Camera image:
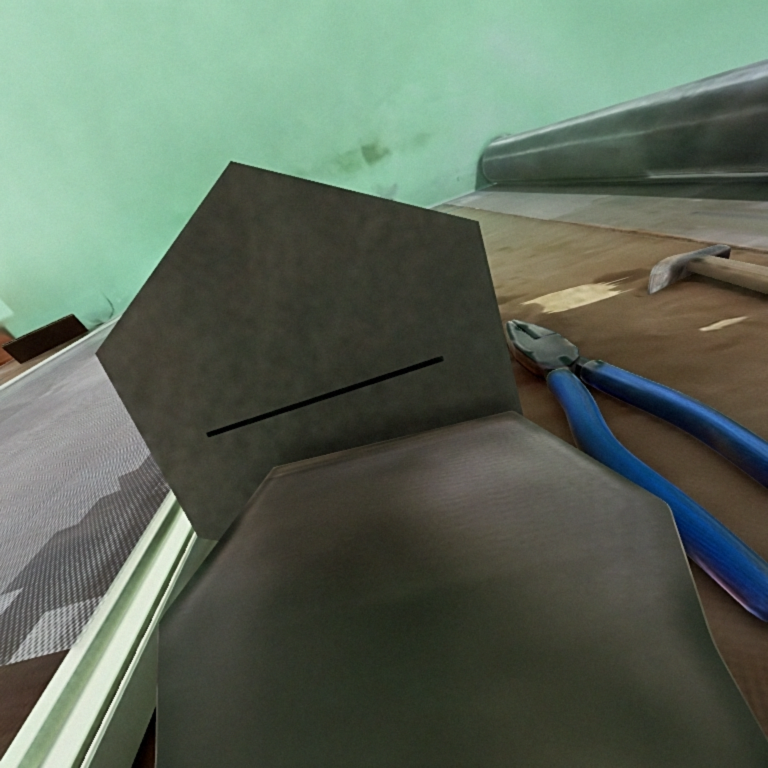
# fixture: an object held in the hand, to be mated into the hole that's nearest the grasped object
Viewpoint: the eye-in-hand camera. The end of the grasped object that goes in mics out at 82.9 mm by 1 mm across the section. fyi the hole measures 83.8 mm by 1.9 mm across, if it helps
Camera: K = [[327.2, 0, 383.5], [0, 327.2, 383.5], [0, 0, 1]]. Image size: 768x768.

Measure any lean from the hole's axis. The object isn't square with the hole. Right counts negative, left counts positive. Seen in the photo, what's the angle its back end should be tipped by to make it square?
-2°
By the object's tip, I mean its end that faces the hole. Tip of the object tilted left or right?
Right
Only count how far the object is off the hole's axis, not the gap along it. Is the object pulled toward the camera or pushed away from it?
pushed
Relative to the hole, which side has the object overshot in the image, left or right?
Right
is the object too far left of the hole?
no
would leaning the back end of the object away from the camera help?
yes
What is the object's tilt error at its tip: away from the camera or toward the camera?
The tip is off by 8° away from the camera.
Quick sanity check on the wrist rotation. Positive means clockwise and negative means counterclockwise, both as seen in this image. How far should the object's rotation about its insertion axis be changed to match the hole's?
-5°
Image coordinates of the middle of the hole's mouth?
(323, 397)
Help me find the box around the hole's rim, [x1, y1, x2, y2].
[207, 356, 442, 436]
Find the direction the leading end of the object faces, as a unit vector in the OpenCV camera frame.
[-0.02, -0.11, 0.99]
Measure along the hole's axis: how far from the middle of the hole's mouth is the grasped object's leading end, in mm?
3.3 mm
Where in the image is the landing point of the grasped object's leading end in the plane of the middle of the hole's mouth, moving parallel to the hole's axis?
(392, 436)
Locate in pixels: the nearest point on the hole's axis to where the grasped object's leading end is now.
(321, 400)
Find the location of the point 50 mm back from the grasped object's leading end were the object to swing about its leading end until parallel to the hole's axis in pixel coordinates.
(408, 549)
